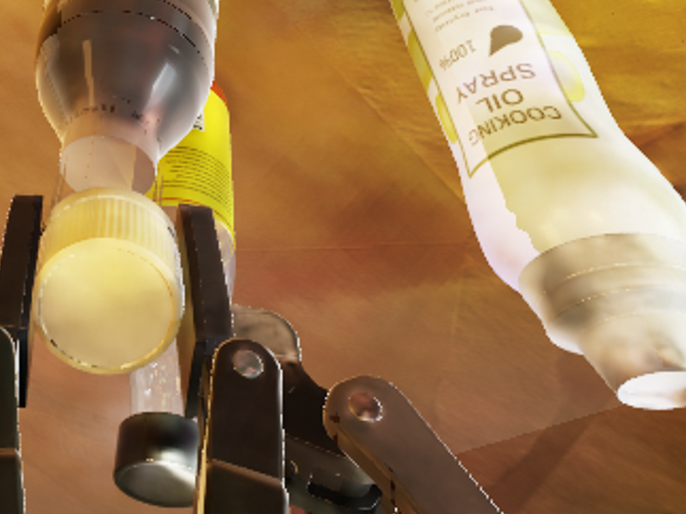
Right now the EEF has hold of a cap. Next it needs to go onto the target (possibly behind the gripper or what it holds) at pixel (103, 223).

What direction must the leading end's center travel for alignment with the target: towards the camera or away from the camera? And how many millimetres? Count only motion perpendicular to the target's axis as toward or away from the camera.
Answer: away, 1 mm
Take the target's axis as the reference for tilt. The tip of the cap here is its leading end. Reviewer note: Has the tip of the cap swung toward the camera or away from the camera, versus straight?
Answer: The tip has swung 21° away from the camera.
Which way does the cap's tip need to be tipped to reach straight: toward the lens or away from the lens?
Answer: Toward the lens, by 21°.
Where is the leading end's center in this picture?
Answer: x=107, y=252
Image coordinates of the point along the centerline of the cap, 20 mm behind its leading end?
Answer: x=106, y=310
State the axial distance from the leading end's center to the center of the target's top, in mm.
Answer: 8 mm
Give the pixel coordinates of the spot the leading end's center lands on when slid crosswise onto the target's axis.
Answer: x=99, y=252
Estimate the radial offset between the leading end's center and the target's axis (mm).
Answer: 2 mm
